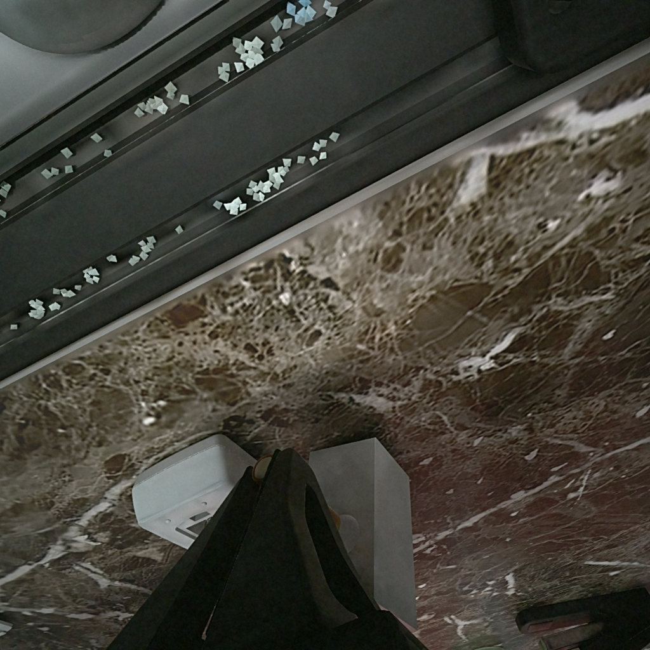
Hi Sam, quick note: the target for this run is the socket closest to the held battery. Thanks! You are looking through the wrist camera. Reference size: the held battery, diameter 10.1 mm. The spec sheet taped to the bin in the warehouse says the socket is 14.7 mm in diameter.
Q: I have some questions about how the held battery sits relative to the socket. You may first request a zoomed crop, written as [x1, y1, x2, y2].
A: [290, 500, 390, 600]
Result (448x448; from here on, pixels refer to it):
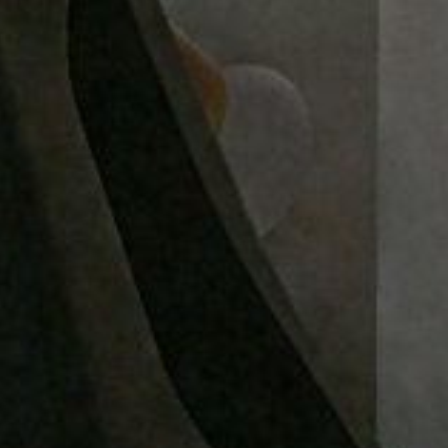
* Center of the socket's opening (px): (231, 154)
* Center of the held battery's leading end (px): (185, 121)
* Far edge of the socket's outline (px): (174, 108)
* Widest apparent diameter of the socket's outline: 191 px
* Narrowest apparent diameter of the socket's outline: 149 px
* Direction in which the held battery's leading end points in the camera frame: [0.51, 0.69, 0.52]
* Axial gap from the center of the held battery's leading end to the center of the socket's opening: 1.9 mm
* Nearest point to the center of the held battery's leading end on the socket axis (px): (220, 145)
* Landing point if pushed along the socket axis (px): (196, 130)
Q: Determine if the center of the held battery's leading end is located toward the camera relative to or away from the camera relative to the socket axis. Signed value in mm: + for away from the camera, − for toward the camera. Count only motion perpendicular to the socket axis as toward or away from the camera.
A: 4.2
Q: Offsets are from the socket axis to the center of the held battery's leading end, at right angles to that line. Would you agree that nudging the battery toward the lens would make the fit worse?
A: No
